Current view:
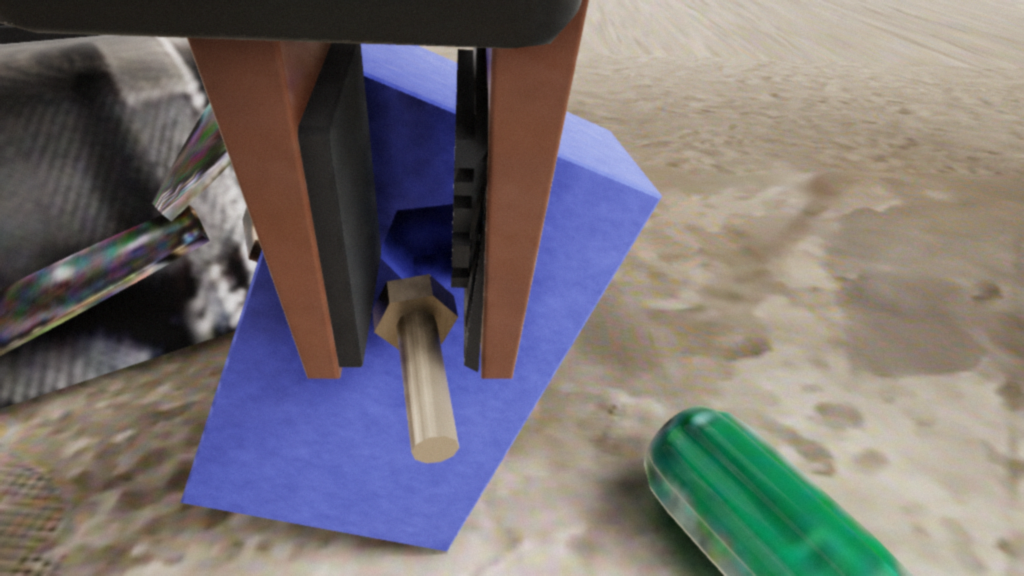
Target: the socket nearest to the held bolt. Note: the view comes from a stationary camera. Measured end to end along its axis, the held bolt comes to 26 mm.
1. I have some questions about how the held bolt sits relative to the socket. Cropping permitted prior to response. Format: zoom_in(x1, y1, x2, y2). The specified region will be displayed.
zoom_in(190, 130, 550, 490)
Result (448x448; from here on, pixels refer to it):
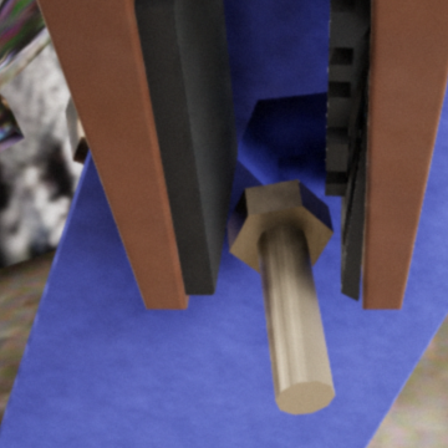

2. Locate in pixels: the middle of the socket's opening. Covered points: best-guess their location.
x=302, y=148

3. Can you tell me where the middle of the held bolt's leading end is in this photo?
x=278, y=215

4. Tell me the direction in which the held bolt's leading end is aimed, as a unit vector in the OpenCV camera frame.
[-0.21, -0.69, 0.70]

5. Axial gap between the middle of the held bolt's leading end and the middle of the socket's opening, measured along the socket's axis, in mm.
15.7 mm

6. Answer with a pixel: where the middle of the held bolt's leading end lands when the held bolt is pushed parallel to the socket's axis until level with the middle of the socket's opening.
x=276, y=153

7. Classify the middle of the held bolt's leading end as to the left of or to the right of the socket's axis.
left

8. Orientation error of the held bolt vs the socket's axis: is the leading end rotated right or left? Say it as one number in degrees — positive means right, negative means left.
-5

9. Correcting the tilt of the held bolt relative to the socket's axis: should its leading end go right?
yes

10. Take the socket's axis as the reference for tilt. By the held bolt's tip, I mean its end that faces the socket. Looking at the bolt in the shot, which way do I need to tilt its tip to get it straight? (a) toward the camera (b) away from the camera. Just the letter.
b

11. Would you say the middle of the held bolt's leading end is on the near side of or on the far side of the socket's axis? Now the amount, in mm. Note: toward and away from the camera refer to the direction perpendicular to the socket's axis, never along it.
far side, 0.7 mm

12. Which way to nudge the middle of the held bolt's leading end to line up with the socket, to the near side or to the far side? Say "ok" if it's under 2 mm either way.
ok

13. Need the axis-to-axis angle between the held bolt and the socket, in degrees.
13°
